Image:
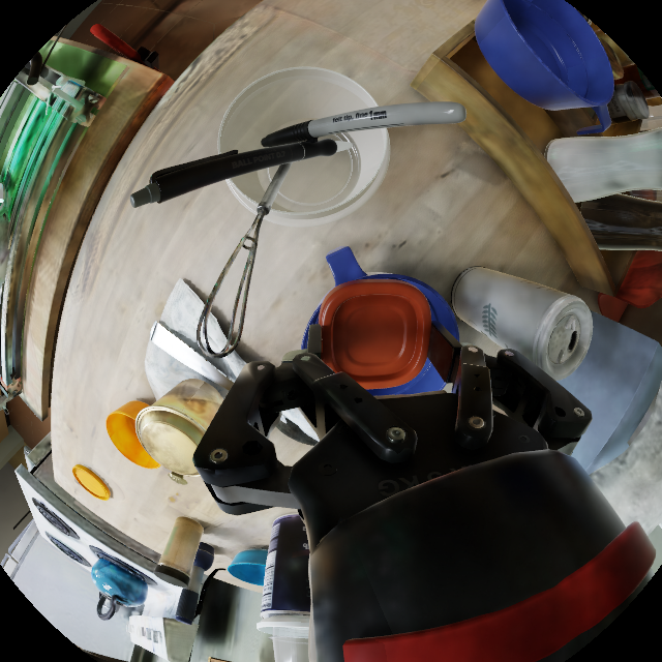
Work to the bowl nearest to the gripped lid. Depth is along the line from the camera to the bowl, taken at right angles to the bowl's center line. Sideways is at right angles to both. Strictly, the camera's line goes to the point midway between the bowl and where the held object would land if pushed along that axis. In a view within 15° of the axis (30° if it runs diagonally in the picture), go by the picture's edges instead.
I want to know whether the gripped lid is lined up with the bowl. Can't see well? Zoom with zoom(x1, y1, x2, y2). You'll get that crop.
zoom(200, 140, 510, 450)
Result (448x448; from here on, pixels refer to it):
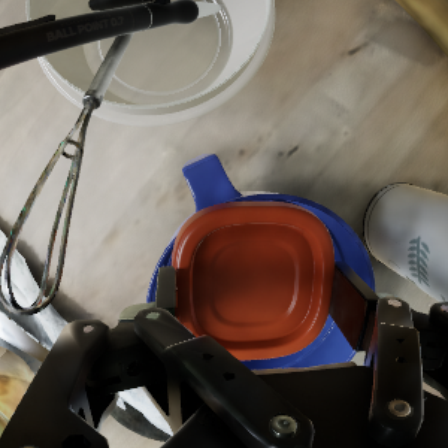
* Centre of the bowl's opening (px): [267, 314]
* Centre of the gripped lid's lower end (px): [253, 281]
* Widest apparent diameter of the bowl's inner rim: 225 px
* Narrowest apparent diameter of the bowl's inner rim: 200 px
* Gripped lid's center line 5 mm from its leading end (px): [255, 286]
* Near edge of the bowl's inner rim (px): [214, 213]
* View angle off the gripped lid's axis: 23°
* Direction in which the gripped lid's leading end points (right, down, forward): [-0.04, -0.33, 0.94]
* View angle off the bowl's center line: 28°
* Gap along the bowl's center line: 2.0 mm
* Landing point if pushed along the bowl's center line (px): [252, 280]

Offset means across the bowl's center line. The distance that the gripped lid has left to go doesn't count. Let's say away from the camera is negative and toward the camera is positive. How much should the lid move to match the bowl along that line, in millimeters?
-17.9 mm

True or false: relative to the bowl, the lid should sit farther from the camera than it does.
True
